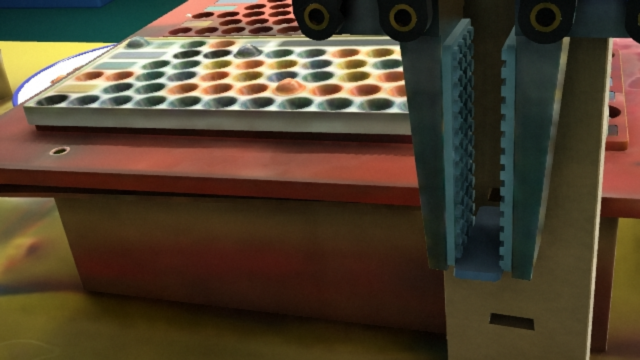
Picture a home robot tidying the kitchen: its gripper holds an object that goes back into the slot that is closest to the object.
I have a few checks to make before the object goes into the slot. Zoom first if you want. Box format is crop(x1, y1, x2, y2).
crop(410, 150, 560, 300)
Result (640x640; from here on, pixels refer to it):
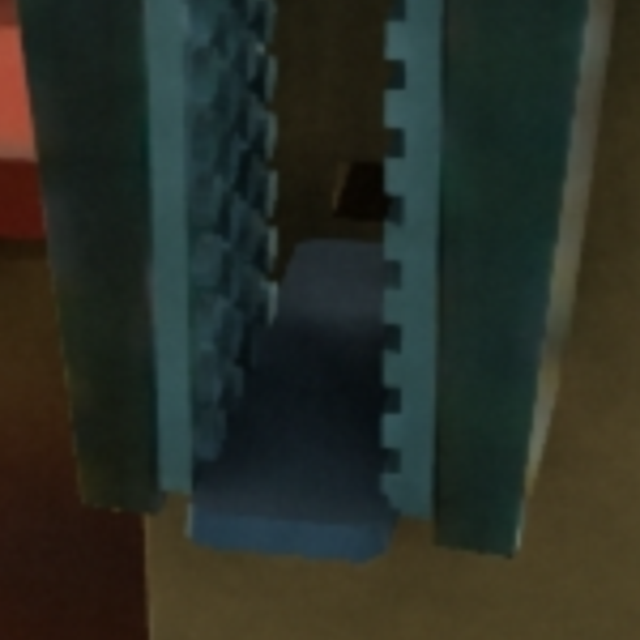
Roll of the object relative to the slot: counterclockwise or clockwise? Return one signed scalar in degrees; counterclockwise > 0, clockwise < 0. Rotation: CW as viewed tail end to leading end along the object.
3
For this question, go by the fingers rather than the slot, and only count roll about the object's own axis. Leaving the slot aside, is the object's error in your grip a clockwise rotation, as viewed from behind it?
No
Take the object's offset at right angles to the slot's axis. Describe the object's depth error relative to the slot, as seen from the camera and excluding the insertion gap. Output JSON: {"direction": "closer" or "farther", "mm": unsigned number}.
{"direction": "farther", "mm": 3}
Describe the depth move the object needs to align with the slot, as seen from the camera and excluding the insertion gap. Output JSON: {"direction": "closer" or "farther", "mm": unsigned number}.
{"direction": "closer", "mm": 3}
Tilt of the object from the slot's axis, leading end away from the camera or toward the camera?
Away
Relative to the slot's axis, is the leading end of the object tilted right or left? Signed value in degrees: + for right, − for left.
1
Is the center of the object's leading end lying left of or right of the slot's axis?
Left
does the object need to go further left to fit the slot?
no
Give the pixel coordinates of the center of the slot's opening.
(438, 198)
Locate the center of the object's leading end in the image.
(384, 253)
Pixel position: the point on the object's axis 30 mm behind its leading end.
(294, 498)
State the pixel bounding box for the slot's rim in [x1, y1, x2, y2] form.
[333, 161, 547, 238]
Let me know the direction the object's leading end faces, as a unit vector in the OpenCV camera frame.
[0.37, -0.46, 0.81]
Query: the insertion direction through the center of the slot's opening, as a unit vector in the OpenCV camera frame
[0.36, -0.48, 0.80]
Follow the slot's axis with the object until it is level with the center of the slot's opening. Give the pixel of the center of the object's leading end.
(396, 218)
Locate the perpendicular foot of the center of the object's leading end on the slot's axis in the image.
(427, 234)
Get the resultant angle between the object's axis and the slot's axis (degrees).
2°
